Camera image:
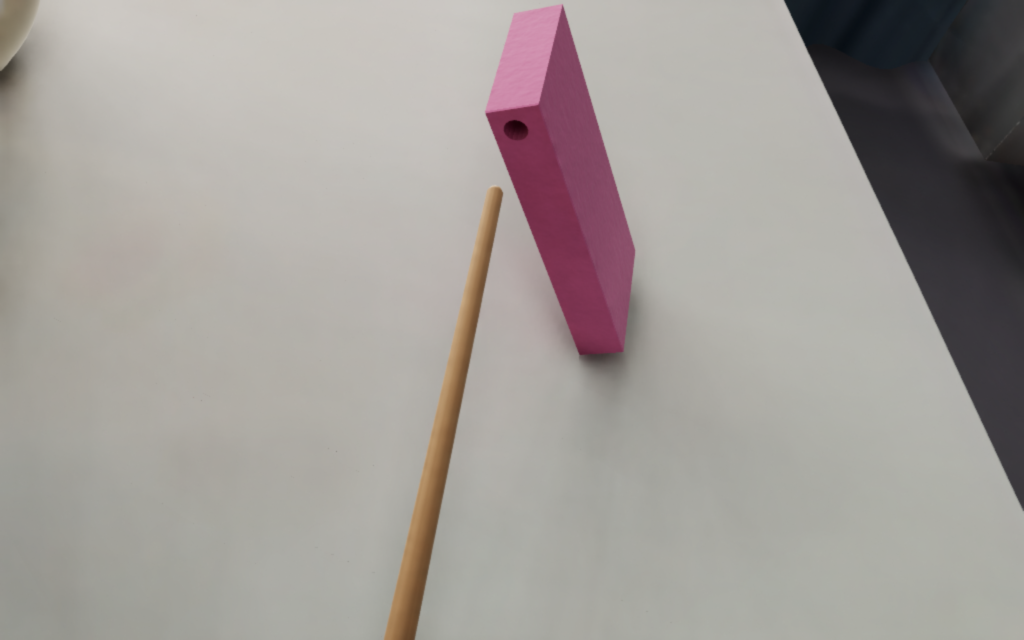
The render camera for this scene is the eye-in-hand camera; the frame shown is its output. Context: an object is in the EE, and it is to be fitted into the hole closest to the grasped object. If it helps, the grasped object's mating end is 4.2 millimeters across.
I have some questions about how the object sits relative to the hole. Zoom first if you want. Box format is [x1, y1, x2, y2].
[420, 80, 620, 280]
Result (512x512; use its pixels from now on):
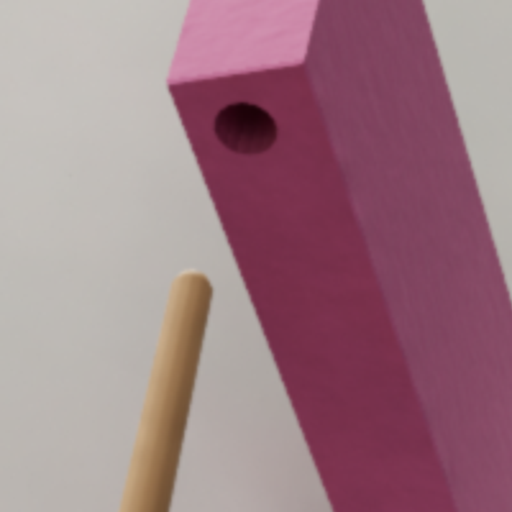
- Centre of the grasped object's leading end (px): (194, 275)
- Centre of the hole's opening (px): (245, 128)
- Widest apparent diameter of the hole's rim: 65 px
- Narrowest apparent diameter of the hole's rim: 50 px
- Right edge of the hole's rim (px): (276, 137)
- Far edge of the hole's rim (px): (239, 153)
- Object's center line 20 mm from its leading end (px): (154, 462)
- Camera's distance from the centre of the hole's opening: 24.0 cm
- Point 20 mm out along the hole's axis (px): (209, 271)
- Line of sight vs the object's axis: 55°
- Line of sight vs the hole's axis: 39°
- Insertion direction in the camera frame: [0.16, -0.75, 0.64]
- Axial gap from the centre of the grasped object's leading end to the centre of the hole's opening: 16.8 mm
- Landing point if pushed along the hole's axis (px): (225, 156)
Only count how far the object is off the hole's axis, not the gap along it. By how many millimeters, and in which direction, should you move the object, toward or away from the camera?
3.8 mm toward the camera
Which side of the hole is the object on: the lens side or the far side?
the far side
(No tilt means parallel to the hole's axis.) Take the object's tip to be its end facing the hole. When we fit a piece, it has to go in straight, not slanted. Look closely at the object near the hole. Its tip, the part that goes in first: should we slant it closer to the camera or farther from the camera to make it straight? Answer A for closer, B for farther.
B
